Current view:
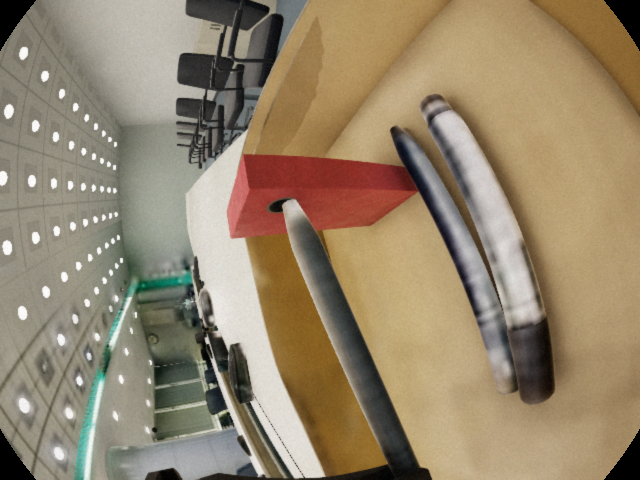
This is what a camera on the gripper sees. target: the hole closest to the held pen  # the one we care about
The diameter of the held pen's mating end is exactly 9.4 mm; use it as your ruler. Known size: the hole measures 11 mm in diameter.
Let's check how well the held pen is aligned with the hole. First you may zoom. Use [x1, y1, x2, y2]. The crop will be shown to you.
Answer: [230, 150, 380, 300]
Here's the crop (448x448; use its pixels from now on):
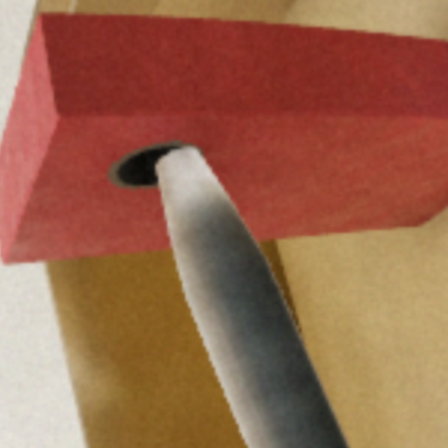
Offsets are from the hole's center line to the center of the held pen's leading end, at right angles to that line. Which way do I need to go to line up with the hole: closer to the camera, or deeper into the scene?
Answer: Deeper into the scene.
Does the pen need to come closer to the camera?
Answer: No.
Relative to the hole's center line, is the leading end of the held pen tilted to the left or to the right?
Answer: left
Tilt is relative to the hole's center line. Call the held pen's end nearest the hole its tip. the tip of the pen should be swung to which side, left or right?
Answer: right
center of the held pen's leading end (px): (177, 159)
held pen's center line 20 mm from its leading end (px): (235, 299)
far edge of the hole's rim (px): (160, 182)
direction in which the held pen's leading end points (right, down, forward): [-0.39, -0.88, 0.26]
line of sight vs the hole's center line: 64 degrees
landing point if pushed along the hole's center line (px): (171, 137)
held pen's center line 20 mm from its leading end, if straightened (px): (215, 306)
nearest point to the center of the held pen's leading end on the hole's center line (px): (161, 188)
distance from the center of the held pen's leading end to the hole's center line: 8 mm
